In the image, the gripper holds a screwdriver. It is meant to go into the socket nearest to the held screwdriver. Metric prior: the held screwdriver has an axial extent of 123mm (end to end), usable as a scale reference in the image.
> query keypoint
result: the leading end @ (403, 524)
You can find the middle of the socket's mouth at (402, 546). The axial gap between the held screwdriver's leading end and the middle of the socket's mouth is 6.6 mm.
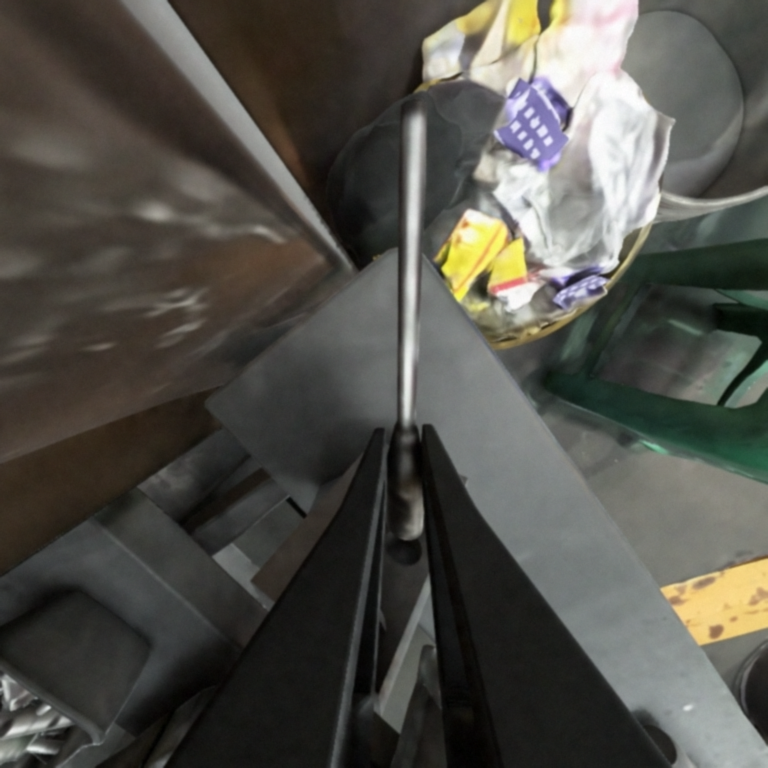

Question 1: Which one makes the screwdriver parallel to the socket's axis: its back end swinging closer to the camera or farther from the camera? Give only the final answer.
closer
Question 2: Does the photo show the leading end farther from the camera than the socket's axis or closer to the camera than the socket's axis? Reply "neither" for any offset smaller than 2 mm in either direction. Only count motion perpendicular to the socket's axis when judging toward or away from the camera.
farther
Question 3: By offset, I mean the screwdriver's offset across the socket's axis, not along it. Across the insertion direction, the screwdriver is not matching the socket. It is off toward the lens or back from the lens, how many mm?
Back from the lens, 5 mm.
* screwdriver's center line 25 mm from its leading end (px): (405, 478)
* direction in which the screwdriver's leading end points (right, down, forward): [0.01, 0.89, 0.46]
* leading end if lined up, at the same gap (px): (403, 536)
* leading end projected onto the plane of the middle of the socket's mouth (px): (403, 533)
